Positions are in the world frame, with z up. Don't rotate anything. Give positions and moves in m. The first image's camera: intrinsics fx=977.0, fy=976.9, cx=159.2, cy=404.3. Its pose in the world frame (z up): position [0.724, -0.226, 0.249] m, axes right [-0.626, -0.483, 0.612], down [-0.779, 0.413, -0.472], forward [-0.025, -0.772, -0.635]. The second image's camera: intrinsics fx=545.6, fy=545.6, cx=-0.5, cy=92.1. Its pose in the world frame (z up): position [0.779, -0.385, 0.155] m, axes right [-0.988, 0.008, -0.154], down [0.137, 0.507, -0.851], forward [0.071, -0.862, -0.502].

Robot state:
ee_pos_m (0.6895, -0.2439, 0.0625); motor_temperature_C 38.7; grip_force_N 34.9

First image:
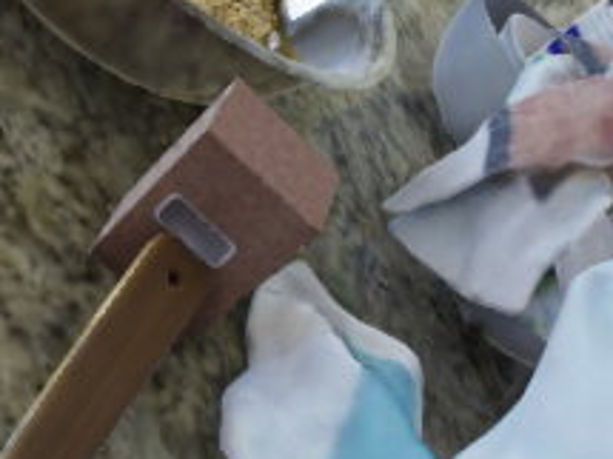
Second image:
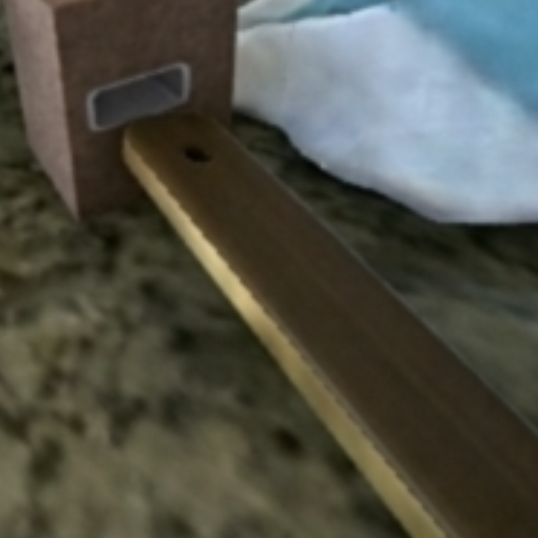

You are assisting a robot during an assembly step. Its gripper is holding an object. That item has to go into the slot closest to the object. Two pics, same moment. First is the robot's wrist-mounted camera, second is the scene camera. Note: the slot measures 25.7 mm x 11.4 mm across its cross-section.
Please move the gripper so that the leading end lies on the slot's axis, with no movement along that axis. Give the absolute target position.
(0.6928, -0.2429, 0.0715)

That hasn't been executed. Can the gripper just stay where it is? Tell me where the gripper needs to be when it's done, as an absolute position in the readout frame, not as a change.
(0.6895, -0.2439, 0.0625)
